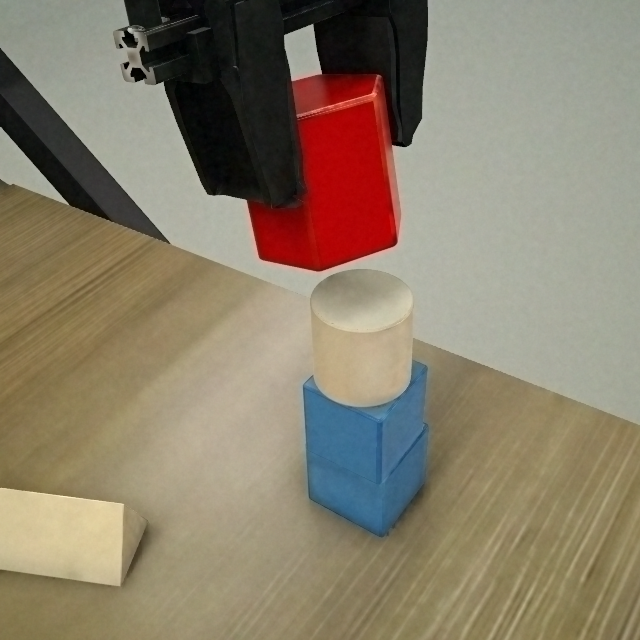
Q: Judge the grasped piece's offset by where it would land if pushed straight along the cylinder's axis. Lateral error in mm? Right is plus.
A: -8.3 mm
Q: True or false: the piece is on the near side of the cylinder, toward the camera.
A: False
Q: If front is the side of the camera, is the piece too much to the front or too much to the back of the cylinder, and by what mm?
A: Too much to the back, 6.3 mm.
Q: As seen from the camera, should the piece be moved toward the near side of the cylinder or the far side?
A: near
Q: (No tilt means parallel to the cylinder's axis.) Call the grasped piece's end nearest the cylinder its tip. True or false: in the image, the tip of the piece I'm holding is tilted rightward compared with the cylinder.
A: True
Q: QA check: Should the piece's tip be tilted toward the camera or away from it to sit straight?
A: The tip should be tilted 11° away from the camera.
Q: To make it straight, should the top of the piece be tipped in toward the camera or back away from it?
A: It should be tipped 11 degrees in toward the camera.
